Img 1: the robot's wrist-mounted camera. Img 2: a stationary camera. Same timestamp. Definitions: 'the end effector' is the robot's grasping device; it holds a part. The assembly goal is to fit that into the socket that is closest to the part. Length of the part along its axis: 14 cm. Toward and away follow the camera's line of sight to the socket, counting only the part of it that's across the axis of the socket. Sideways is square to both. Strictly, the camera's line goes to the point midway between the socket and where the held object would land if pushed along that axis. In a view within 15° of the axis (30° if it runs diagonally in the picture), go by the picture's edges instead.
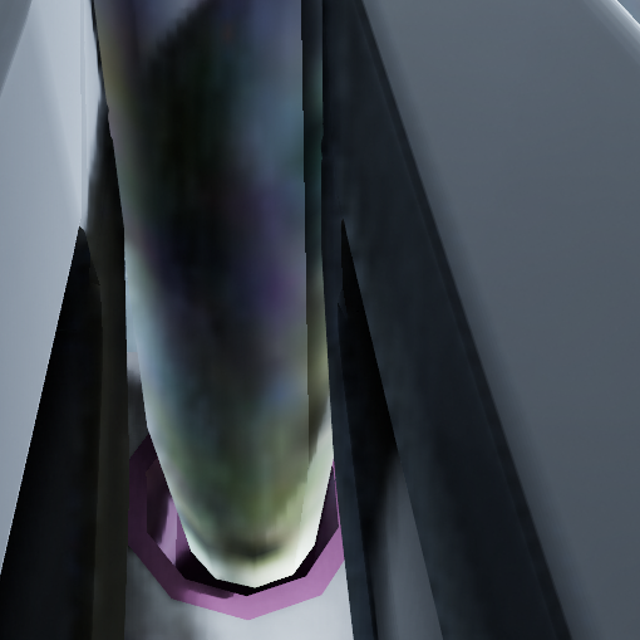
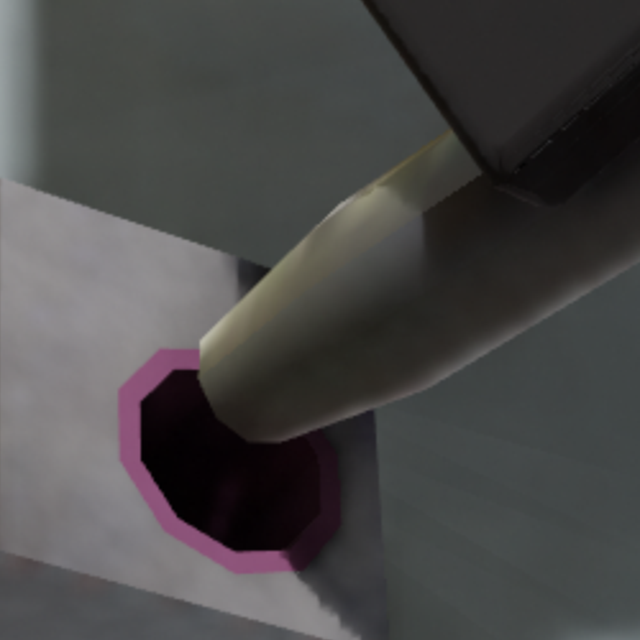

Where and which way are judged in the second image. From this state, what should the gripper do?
Swing the part's tail end 9 degrees to the left and 5 degrees away from the viewer, pivoting on its leading end. Shift the part 0.0019 m to the right and 0.0022 m toward the viewer. Then guide it straight in.
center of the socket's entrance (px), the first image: (241,497)
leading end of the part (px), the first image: (251,528)
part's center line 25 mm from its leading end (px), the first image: (228,165)
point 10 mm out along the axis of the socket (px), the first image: (252,404)
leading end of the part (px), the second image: (251,381)
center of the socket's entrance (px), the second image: (231,459)
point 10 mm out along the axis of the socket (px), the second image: (336,351)
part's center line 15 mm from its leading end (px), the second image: (439,260)
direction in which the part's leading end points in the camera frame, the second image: [-0.61, 0.28, 0.74]
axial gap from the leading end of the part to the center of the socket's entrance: 0.0026 m
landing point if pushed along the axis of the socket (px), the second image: (225,409)
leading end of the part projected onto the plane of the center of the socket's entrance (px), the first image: (249,550)

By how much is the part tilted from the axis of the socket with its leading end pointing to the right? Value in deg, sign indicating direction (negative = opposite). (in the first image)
+6

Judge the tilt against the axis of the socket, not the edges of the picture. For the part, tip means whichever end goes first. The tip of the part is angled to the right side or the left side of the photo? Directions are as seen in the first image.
It is angled to the right side.

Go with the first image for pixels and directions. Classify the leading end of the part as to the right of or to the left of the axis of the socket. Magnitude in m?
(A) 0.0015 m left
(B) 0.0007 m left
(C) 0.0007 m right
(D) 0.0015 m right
C

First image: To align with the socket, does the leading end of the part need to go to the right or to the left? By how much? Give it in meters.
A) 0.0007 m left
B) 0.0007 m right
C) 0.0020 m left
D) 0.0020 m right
A
